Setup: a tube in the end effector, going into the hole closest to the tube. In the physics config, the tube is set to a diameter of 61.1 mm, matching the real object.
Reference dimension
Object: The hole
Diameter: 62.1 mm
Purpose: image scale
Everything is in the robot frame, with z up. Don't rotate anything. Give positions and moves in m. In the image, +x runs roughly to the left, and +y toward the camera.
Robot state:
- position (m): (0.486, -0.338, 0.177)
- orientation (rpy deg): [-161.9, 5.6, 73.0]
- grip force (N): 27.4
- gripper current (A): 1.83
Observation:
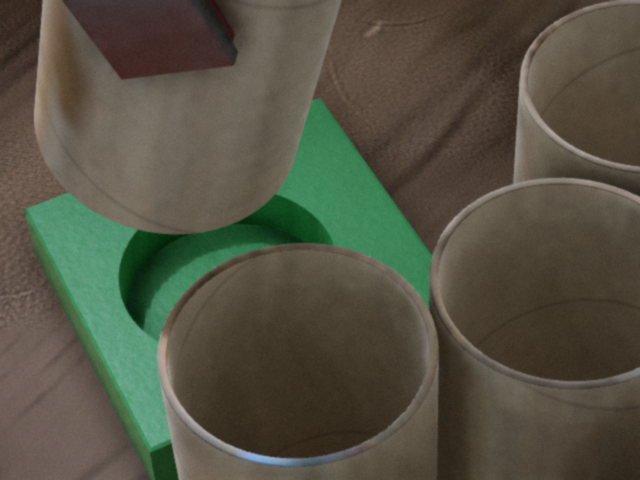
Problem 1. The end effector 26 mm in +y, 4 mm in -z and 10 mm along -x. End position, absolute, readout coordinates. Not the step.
(0.476, -0.312, 0.173)

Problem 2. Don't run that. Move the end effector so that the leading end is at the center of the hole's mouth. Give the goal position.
(0.477, -0.369, 0.085)
